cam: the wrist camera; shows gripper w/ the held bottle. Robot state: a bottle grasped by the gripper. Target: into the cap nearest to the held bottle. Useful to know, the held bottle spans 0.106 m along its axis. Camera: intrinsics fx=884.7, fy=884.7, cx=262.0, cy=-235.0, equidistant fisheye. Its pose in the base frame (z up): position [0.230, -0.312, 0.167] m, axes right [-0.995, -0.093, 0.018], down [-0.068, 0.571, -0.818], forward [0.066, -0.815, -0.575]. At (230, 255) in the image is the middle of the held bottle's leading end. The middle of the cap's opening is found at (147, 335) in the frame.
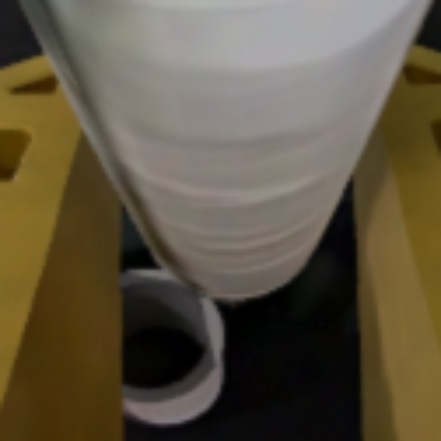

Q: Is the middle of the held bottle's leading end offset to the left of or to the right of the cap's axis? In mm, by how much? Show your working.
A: Leading end at (230, 255), cap at (147, 335)
Gap along the axis ≈ 5.0 mm
Pushed straight in, it lands at (231, 267)
Its miss has a component of 92.3 px right
Scale that way ≈ 6.27 px/mm
Offset = 92.3 / 6.27 = 14.7 mm
Answer: 14.7 mm right
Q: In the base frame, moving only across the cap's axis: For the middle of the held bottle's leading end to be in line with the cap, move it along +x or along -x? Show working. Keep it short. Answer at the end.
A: Move right ≈ -14.7 mm, along [-0.96, -0.26, 0.00]
Move to the far side ≈ -10.4 mm, along [0.26, -0.96, 0.00]
x: -14.7 × -0.96 + -10.4 × 0.26 = 11.4 mm
Answer: +x
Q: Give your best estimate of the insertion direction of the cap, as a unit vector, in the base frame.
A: [0.00, 0.00, -1.00]
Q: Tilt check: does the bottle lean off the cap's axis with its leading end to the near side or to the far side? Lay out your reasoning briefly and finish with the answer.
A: If it were straight, the bottle would be seen about 23° from end-on
It's seen about 14° from end-on
Its back end leans 23 - 14 = 9° to the near side, so its leading end points to the far side
Answer: far side
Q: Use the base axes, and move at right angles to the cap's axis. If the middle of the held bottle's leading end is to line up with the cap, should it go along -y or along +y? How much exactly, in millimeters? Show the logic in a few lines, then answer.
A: Move right ≈ -14.7 mm, along [-0.96, -0.26, 0.00]
Move to the far side ≈ -10.4 mm, along [0.26, -0.96, 0.00]
y: -14.7 × -0.26 + -10.4 × -0.96 = 13.8 mm
Answer: 13.8 mm +y
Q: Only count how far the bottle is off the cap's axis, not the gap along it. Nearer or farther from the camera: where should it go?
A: nearer
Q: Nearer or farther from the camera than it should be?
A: farther
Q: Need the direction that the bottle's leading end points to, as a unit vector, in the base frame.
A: [0.03, -0.16, -0.99]
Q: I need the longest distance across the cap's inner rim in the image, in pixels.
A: 119
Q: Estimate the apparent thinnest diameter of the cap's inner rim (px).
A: 105
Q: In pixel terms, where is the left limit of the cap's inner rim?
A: (88, 340)
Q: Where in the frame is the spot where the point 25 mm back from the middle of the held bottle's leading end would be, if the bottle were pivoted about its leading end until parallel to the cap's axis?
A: (228, 186)
